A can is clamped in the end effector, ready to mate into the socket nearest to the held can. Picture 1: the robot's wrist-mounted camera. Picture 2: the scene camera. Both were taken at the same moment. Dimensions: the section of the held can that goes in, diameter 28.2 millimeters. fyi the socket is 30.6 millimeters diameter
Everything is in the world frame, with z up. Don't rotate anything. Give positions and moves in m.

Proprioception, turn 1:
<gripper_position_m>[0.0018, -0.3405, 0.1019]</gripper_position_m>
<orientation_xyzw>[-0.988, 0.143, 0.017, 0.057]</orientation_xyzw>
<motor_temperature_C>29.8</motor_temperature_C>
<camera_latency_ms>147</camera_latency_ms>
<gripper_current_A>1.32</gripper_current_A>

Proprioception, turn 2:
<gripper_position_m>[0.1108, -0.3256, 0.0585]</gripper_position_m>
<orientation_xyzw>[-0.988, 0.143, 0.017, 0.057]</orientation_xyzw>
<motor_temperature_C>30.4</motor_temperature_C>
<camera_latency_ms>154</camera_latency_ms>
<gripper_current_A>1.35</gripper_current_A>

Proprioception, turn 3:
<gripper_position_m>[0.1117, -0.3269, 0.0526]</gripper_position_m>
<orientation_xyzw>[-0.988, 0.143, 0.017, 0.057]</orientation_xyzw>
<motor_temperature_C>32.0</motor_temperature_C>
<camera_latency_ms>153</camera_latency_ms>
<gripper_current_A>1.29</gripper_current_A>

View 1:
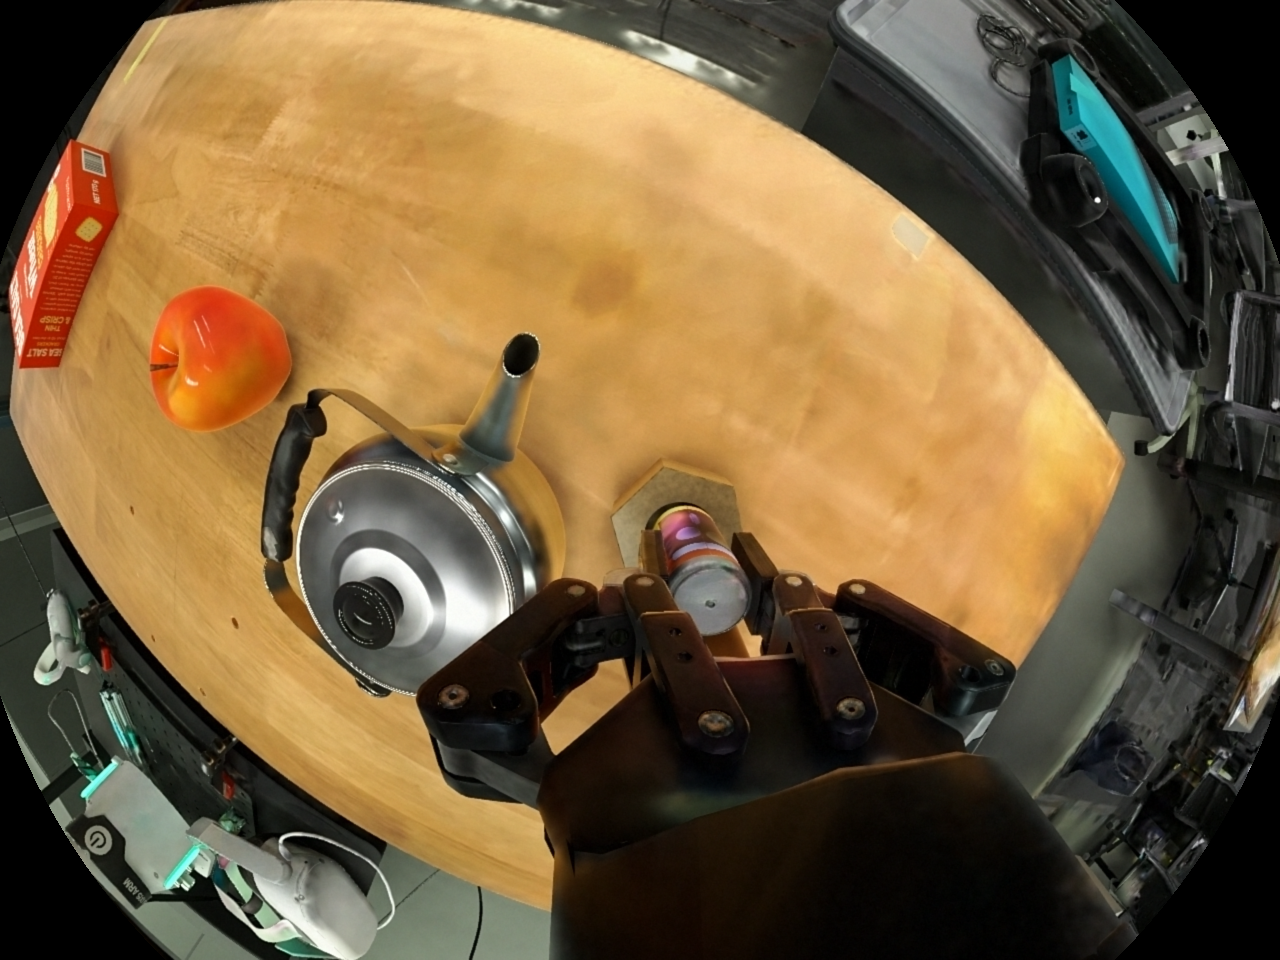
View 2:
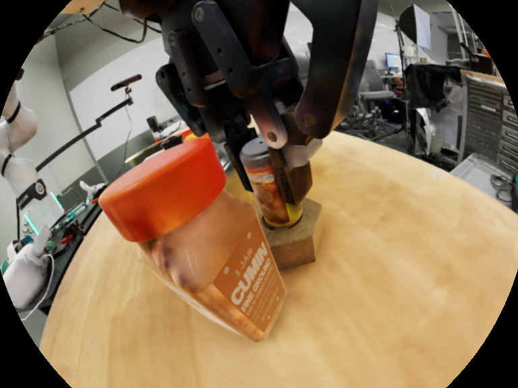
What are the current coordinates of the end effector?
[0.1117, -0.3269, 0.0526]
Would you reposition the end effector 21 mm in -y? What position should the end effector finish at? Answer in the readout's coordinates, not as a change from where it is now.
[0.1117, -0.3479, 0.0526]
